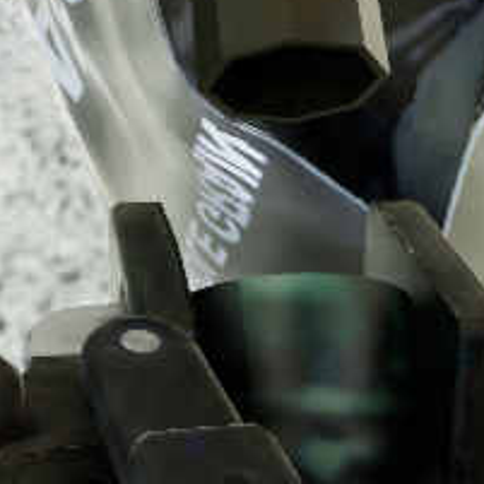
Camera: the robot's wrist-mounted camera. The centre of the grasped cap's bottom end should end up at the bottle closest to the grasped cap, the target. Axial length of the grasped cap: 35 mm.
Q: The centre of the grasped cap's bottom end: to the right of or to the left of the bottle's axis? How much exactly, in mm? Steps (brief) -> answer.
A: Leading end at (286, 311), bottle at (292, 83)
Gap along the axis ≈ 29.2 mm
Pushed straight on, it lands at (264, 103)
Its miss has a component of 29.6 px to the left
Scale that way ≈ 7.42 px/mm
Offset = 29.6 / 7.42 = 4.0 mm
=> left, 4.0 mm
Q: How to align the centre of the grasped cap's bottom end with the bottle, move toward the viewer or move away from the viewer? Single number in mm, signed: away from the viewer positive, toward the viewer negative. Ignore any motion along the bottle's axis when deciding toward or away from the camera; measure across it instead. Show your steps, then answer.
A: Leading end at (286, 311), bottle at (292, 83)
Gap along the axis ≈ 29.2 mm
Pushed straight on, it lands at (264, 103)
Its miss has a component of 16.8 px away from the viewer
Scale that way ≈ 3.18 px/mm
Offset = 16.8 / 3.18 = 5.3 mm
=> -5.3
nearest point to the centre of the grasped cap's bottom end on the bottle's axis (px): (318, 297)
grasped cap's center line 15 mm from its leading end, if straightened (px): (300, 435)
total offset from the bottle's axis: 6.6 mm
